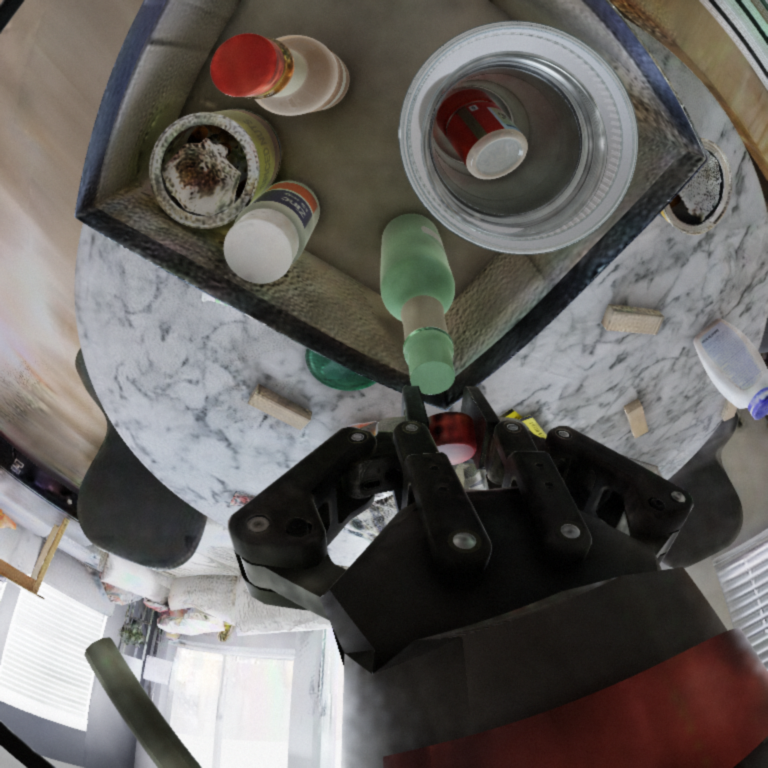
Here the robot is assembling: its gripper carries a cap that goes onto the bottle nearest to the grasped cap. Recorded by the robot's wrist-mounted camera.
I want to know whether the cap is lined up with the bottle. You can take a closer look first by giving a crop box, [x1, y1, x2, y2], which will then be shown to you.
[340, 320, 490, 470]
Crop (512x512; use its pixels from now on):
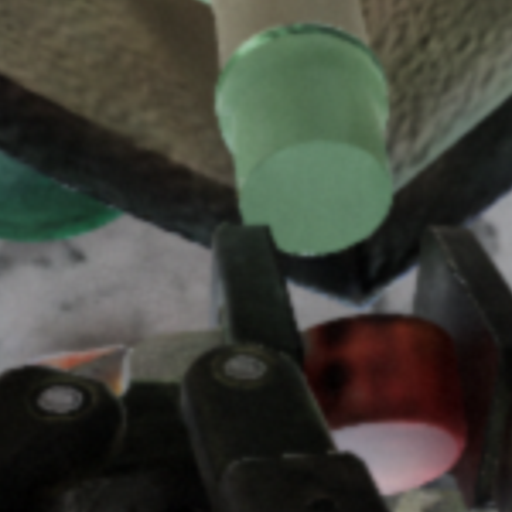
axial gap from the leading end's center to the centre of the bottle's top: 30.4 mm
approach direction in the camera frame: [0.00, -0.68, 0.73]
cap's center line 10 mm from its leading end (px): (368, 436)
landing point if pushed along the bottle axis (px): (334, 197)
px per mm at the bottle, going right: 7.2
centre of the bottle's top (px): (316, 200)
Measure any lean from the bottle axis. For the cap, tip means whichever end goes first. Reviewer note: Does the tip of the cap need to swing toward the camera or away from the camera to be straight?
The tip needs to swing 11° away from the camera.
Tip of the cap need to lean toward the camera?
No
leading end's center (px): (359, 363)
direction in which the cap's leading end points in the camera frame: [-0.03, -0.80, 0.60]
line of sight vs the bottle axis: 43 degrees
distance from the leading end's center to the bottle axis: 2.5 mm
